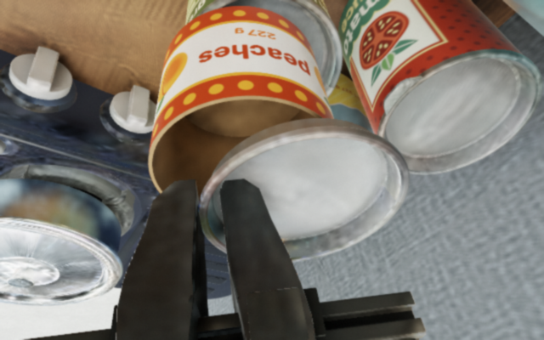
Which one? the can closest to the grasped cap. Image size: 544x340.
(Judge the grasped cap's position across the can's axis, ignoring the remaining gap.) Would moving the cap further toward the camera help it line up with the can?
Yes

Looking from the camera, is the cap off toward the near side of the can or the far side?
Far side

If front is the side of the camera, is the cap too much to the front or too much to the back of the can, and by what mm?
Too much to the back, 1.8 mm.

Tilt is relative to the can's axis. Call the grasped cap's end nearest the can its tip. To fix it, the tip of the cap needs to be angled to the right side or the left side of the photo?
It needs to be angled to the right side.

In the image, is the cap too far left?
No

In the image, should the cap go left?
Yes

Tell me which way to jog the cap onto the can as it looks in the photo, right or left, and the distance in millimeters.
Left, 16.5 millimeters
